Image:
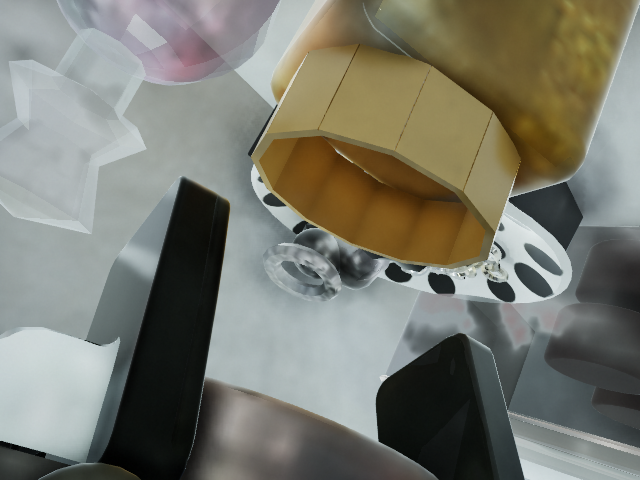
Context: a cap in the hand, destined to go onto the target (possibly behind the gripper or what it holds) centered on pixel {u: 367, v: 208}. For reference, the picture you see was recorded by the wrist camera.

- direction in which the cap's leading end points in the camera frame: [0.32, -0.84, 0.44]
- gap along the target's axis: 34.2 mm
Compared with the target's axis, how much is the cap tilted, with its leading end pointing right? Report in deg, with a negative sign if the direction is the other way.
-4
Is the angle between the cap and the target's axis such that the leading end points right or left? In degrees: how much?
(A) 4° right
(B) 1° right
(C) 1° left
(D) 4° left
D
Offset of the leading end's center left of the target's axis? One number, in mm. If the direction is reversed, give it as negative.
-2.6
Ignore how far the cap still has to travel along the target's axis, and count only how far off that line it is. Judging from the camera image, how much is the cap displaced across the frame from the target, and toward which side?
2.6 mm toward the right
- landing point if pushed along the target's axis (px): (383, 215)
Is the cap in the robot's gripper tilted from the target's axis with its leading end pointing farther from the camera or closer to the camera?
farther
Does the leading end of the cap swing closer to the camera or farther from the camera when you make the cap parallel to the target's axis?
closer
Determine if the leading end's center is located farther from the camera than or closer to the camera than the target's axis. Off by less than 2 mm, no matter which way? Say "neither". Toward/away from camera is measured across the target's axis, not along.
neither
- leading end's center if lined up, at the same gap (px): (273, 424)
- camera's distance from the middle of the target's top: 8.9 cm
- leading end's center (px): (291, 432)
